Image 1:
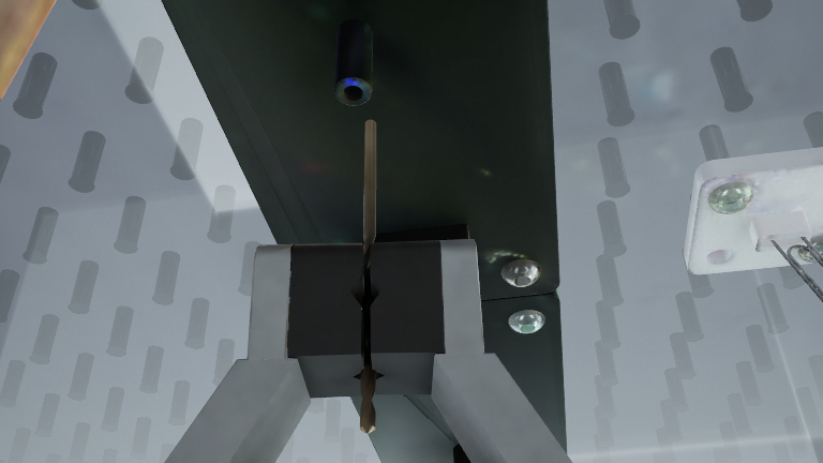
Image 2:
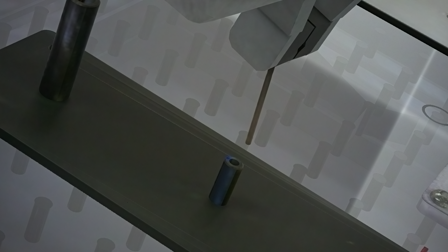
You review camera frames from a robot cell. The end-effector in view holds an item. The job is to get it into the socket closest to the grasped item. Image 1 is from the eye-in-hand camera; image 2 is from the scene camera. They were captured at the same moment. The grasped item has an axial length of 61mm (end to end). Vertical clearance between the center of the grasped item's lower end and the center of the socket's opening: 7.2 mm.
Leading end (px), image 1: [370, 123]
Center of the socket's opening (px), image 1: [353, 93]
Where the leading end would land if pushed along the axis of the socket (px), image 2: [240, 160]
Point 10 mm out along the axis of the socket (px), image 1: [351, 133]
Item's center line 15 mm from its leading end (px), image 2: [259, 105]
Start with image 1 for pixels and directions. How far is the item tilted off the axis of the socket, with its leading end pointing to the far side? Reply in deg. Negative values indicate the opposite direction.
6.2
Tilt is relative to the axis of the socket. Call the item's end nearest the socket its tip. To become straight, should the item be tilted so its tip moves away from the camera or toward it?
It should be tilted so its tip moves toward the camera.
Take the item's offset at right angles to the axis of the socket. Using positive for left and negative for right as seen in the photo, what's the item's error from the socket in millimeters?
-3.2 mm
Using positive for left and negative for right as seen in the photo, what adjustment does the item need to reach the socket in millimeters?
+3.2 mm
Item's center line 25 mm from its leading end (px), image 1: [369, 225]
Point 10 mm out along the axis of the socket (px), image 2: [244, 138]
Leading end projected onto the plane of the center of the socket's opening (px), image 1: [371, 94]
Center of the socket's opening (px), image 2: [234, 162]
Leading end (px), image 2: [247, 143]
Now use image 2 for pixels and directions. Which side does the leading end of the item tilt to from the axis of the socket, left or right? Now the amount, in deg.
5.5 degrees right
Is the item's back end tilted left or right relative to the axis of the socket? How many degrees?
5.5 degrees left
